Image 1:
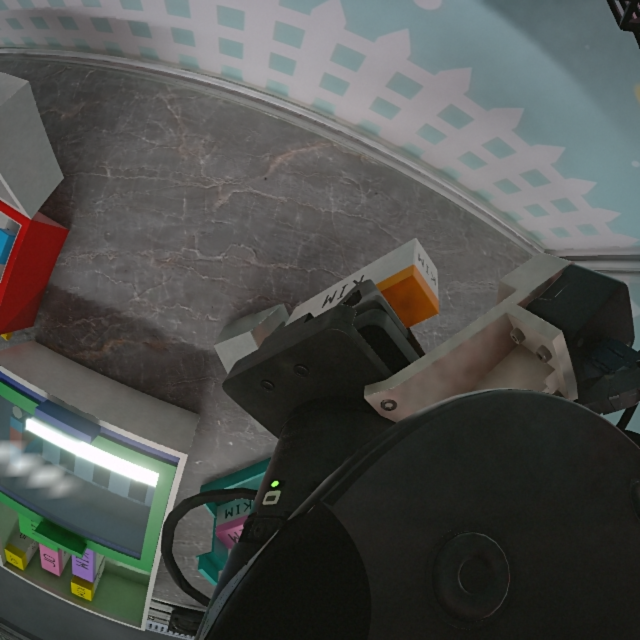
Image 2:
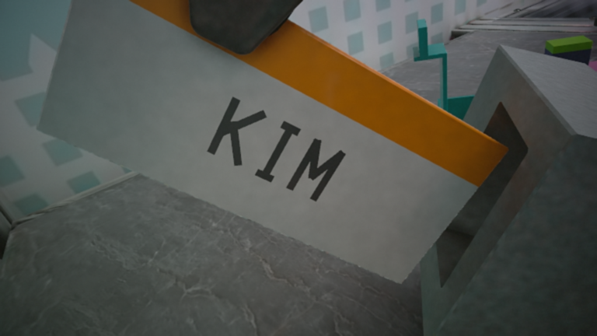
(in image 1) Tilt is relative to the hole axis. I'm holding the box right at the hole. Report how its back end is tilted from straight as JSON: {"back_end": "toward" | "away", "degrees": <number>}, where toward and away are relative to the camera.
{"back_end": "toward", "degrees": 21}
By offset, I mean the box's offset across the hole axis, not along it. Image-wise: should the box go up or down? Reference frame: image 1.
Down
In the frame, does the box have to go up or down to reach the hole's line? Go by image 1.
It has to go down in the frame.
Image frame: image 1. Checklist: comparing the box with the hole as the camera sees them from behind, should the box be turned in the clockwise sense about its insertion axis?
Yes
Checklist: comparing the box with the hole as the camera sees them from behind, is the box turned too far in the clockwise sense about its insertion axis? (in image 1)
No
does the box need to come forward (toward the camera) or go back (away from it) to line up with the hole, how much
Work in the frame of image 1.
forward, 3.1 mm
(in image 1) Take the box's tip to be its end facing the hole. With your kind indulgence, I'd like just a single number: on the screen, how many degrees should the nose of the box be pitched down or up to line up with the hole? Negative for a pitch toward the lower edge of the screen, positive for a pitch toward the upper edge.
+5°
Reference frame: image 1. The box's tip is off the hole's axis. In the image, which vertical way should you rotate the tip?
Up
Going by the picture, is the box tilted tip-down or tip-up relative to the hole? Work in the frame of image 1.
tip-down
